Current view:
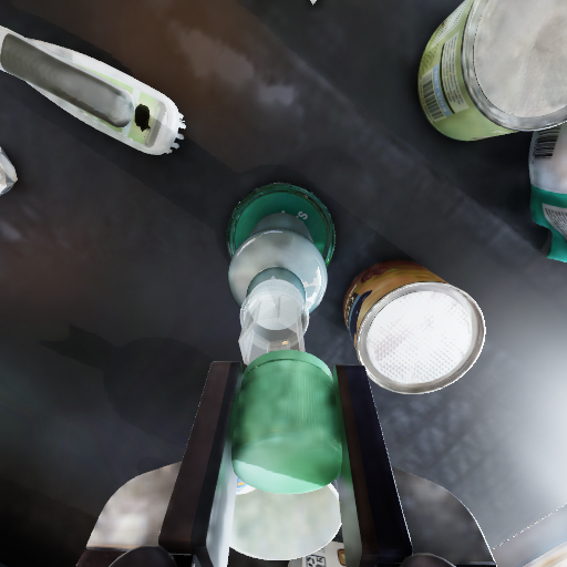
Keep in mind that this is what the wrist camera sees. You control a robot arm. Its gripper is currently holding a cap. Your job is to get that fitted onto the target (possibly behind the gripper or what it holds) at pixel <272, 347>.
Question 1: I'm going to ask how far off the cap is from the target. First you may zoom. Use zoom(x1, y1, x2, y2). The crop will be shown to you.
zoom(140, 290, 380, 530)
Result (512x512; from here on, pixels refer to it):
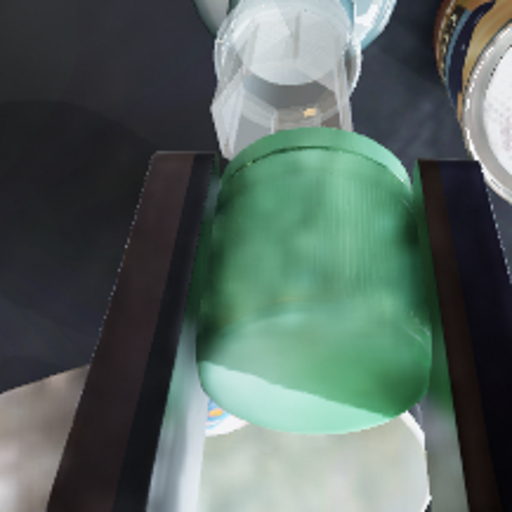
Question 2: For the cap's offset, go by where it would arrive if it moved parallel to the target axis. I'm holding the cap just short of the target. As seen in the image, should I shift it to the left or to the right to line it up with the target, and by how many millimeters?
To the left, 5 mm
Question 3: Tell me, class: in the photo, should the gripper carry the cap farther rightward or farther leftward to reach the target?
It should carry it farther leftward.
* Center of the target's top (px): [282, 122]
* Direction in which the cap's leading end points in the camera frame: [0.01, -0.52, 0.86]
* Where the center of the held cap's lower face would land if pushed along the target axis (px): [314, 150]
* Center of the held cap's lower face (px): [315, 197]
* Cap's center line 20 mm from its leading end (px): [314, 351]
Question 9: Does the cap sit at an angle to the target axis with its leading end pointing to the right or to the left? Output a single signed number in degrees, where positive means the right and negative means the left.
-0.1
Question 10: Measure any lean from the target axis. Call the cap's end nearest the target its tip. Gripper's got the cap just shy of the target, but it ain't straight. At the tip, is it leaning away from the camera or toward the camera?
Toward
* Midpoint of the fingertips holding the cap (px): [315, 208]
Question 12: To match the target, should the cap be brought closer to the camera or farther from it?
Closer
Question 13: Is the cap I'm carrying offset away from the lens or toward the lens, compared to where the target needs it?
It's offset away from the lens.
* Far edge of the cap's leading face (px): [311, 259]
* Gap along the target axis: 11 mm
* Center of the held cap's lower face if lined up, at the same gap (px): [278, 167]
